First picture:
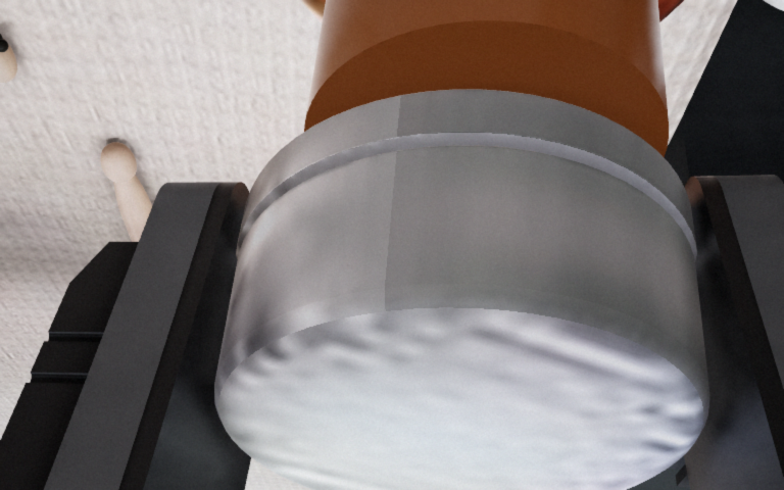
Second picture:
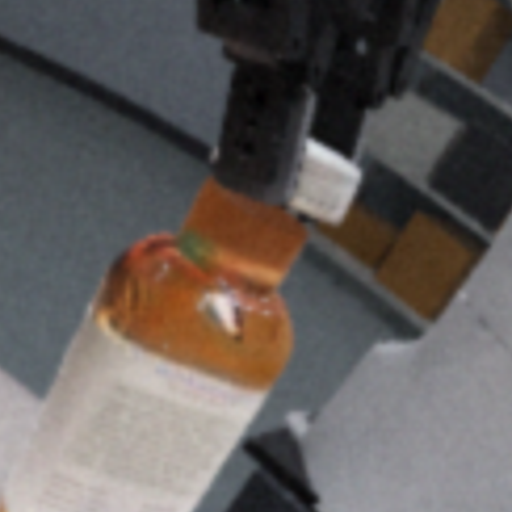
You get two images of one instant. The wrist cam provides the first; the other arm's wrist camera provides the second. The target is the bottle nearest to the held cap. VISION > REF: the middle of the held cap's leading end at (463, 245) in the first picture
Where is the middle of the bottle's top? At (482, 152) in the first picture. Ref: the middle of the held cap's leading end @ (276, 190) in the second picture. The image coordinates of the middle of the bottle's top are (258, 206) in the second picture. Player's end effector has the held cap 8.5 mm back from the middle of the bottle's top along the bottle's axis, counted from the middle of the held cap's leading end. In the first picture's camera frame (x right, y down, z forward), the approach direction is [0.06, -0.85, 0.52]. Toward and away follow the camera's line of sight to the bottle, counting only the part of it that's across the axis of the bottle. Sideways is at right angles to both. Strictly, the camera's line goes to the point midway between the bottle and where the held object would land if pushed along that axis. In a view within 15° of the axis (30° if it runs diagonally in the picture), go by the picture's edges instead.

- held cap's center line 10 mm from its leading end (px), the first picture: (463, 339)
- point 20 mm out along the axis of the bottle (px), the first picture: (481, 344)
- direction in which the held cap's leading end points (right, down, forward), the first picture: [0.05, -0.81, 0.58]
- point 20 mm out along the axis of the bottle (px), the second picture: (285, 156)
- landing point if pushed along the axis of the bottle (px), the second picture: (264, 211)
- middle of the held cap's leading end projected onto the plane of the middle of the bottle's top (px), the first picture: (464, 171)

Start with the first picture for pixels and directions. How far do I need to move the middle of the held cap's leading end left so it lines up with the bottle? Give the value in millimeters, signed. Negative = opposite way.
-2

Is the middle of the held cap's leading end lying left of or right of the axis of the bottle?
left

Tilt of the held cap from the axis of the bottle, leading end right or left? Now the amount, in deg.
0.7° left

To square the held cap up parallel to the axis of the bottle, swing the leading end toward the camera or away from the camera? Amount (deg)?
4.4° toward

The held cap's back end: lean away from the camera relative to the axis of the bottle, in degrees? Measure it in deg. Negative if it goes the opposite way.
-4.4

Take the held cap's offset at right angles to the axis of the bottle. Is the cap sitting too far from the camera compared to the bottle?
Yes

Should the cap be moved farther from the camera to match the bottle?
No
